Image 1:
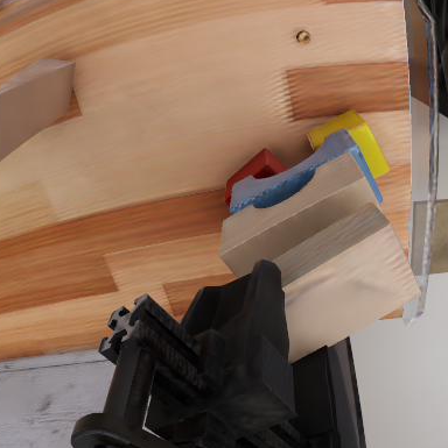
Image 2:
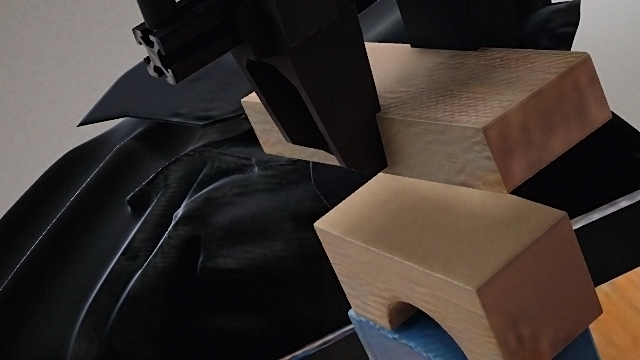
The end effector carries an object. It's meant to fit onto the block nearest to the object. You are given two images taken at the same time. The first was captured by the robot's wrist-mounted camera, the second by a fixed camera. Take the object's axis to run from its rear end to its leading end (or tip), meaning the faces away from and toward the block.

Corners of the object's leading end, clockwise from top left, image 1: (131, 350), (371, 200), (404, 267), (185, 392)
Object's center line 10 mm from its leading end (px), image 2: (405, 96)
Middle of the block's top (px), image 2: (433, 217)

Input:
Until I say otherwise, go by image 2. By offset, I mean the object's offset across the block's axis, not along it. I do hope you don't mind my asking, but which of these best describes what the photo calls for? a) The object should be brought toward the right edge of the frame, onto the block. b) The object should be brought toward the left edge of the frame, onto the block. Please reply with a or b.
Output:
b

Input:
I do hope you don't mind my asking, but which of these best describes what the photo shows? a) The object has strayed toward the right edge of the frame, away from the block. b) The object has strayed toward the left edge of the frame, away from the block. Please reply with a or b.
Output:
a

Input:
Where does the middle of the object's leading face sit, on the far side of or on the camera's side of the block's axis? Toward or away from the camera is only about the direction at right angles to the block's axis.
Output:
Camera's side

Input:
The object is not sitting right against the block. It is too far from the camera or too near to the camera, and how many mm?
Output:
Too near to the camera, by 16.6 mm.
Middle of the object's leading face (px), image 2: (422, 137)
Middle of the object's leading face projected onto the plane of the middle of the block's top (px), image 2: (466, 245)

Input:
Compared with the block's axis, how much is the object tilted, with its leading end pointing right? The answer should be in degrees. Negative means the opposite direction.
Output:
0

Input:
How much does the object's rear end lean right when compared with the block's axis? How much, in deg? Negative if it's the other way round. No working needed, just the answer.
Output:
0
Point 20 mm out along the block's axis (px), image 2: (403, 147)
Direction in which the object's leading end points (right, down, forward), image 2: [0.39, 0.86, 0.34]
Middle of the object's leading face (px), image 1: (266, 308)
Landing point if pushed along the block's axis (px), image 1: (264, 258)
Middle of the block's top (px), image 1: (308, 247)

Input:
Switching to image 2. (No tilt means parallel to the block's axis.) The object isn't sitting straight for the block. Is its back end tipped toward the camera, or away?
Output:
Away

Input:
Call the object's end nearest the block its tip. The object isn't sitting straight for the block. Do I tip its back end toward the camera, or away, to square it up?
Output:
Toward
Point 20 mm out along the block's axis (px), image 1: (315, 278)

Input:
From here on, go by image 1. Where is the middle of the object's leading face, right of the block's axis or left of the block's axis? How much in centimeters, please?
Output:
1.70 cm left

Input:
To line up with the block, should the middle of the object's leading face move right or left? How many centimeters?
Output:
1.70 cm right
